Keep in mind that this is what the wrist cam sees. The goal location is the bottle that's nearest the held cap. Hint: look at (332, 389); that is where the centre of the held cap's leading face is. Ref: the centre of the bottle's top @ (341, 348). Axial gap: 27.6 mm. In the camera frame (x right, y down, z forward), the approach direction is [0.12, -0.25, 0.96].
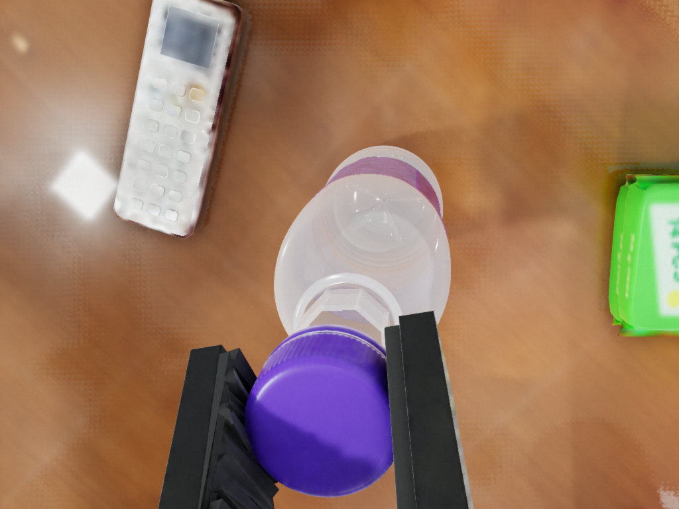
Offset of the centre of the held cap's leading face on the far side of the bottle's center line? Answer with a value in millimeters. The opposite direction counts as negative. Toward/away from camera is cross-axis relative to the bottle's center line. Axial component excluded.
-3

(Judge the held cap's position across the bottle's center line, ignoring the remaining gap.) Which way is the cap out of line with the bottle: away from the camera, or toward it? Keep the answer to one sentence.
It is out of line toward the camera.

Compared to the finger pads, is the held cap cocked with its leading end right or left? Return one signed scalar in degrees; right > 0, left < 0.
0

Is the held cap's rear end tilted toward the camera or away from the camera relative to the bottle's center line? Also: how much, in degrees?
1° away
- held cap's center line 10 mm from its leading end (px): (325, 414)
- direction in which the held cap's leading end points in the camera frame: [0.12, -0.27, 0.96]
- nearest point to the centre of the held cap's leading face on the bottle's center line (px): (326, 400)
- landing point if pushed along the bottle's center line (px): (346, 339)
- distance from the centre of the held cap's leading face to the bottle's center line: 3 mm
